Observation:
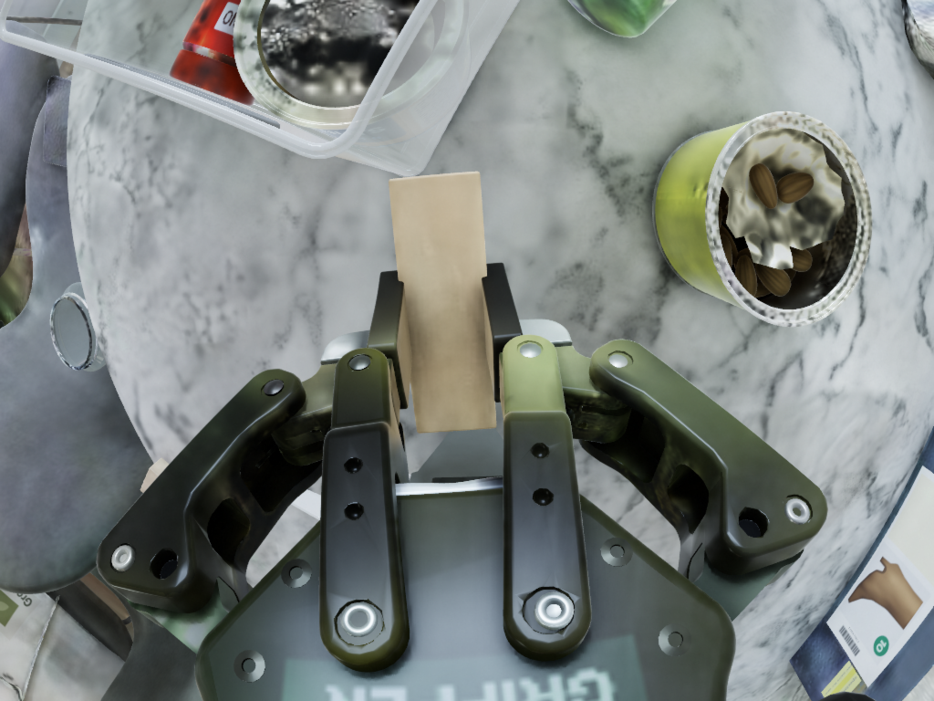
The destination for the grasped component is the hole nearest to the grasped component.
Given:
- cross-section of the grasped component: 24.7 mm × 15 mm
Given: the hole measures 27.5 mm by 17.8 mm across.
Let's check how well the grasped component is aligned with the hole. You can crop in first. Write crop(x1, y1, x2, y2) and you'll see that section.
crop(260, 30, 800, 570)
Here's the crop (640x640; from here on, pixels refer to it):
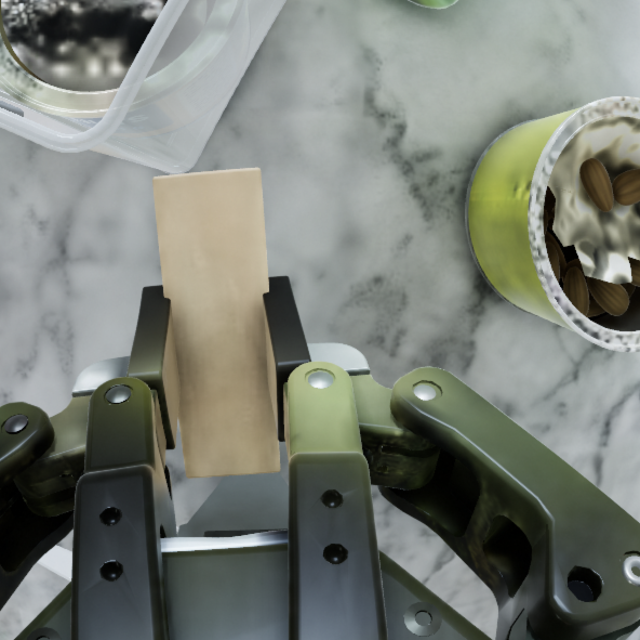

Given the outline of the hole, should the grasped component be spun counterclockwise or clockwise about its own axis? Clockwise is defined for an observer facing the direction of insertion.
Clockwise

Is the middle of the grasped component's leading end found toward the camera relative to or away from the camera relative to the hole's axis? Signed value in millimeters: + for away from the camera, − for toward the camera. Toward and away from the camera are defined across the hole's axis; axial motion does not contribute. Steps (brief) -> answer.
Leading end at (233, 463), hole at (248, 545)
Gap along the axis ≈ 27.0 mm
Pushed straight in, it lands at (239, 547)
Its miss has a component of 0.8 px toward the camera
Scale that way ≈ 1.85 px/mm
Offset = 0.8 / 1.85 = 0.4 mm
Final answer: -0.4

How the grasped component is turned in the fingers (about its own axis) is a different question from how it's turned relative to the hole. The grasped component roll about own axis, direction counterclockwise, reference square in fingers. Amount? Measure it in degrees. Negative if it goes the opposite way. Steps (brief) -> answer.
Across its leading end, its midline runs from (188, 466) to (278, 460)
Square in the fingers, that would run from (188, 466) to (278, 459)
So it's rolled about 1° clockwise
Final answer: -1

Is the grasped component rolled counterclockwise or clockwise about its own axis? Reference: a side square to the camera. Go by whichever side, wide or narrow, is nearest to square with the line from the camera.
Clockwise

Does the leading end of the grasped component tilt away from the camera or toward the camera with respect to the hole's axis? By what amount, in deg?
Away, 3°

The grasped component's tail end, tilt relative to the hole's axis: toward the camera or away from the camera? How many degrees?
Toward, 3°

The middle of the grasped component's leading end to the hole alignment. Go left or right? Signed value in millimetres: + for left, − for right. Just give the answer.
-2.7

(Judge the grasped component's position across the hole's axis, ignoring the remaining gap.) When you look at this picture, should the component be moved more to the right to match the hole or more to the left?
right
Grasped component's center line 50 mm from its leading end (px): (216, 278)
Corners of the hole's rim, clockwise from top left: (204, 530), (294, 528), (297, 561), (198, 563)
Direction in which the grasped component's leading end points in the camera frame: [0.07, 0.94, 0.33]
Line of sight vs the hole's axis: 57°
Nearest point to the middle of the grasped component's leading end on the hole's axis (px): (243, 462)
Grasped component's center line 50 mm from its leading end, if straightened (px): (221, 276)
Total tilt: 3°
